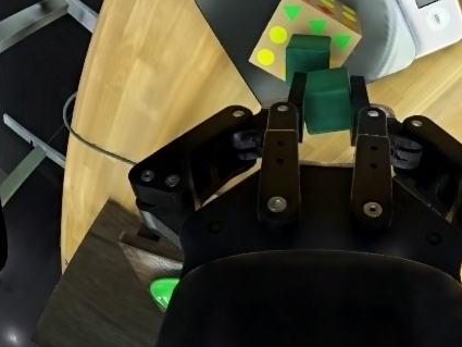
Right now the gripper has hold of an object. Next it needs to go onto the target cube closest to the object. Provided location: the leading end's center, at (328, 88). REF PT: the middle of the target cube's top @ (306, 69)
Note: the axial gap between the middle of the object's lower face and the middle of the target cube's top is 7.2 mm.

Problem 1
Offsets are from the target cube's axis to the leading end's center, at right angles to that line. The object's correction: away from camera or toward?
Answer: Toward the camera.
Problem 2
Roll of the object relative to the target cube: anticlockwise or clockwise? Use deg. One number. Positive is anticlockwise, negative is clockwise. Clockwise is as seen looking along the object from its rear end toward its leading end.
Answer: +14
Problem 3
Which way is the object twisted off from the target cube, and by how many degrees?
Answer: Counterclockwise, 14°
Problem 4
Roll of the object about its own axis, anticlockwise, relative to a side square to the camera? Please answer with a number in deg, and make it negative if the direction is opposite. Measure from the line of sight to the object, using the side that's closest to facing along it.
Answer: +11
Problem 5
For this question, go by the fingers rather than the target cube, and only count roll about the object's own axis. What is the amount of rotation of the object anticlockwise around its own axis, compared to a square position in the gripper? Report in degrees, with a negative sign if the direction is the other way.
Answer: +14
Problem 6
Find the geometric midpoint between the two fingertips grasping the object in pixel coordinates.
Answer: (328, 89)
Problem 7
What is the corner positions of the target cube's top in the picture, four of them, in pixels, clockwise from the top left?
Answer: (285, 47), (330, 51), (327, 90), (285, 86)
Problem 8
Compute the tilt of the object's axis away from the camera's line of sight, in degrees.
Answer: 30
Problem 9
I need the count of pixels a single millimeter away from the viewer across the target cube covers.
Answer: 1.5
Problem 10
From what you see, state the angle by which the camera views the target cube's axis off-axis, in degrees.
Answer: 26
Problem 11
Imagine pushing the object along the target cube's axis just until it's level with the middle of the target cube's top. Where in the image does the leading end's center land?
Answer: (328, 82)
